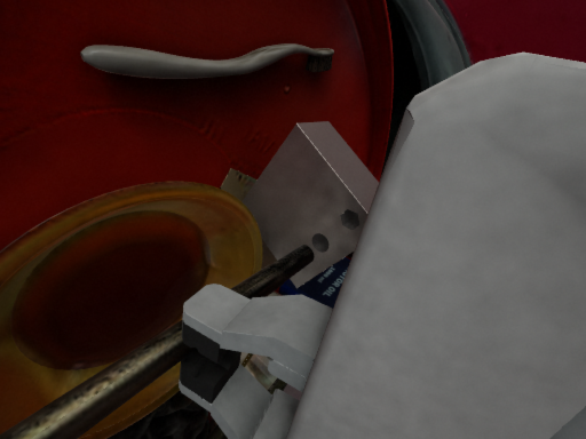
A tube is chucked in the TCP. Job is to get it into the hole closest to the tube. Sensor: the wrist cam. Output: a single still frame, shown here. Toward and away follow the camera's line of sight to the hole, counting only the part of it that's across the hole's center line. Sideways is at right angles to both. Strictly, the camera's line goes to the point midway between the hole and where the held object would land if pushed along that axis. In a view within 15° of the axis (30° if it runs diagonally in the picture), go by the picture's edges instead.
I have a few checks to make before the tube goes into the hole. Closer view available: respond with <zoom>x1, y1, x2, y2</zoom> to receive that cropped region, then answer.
<zoom>250, 210, 370, 330</zoom>
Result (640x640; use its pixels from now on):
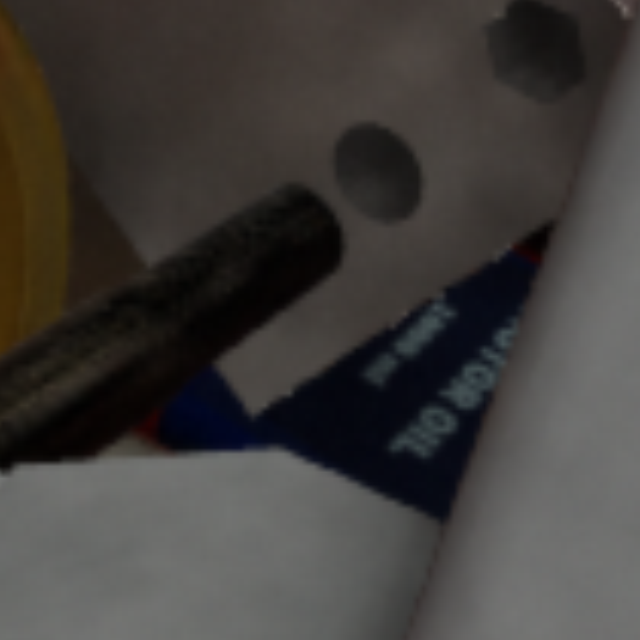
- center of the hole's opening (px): (377, 173)
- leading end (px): (305, 229)
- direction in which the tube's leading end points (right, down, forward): [0.63, -0.32, 0.71]
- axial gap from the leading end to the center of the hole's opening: 0.020 m
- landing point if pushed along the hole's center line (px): (400, 165)
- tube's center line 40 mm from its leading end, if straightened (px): (49, 400)
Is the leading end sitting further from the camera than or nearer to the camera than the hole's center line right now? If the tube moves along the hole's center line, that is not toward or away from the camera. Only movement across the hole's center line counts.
nearer
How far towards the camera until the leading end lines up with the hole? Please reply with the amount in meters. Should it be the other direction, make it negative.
-0.004
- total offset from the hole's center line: 0.004 m
